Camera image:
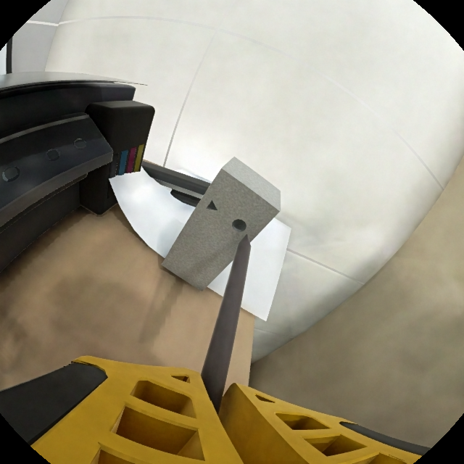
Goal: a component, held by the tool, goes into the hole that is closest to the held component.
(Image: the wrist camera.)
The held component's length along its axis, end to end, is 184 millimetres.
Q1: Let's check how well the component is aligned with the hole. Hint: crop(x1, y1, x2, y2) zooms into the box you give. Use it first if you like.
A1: crop(200, 180, 300, 280)
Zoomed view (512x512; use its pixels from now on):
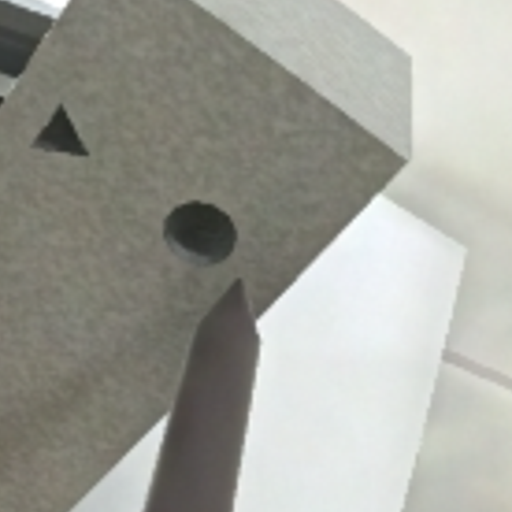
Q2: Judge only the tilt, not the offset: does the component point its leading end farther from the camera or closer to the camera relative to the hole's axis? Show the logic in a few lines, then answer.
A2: Leading end at [239, 280]
30 mm back along its center line: [207, 425]
If it were straight, that would be at [194, 434]
The difference has a component of 12.5 px closer to the camera
At about 7.24 px/mm, that's 12.5 / 7.24 = 1.7 mm
Its tail end leans asin(1.7 / 30) = 3° that way, so its leading end points farther from the camera
Final answer: farther
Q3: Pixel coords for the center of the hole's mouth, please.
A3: [199, 234]
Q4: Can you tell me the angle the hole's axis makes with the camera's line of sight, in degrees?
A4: 32
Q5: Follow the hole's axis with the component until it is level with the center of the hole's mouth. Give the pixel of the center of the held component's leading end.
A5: [246, 256]
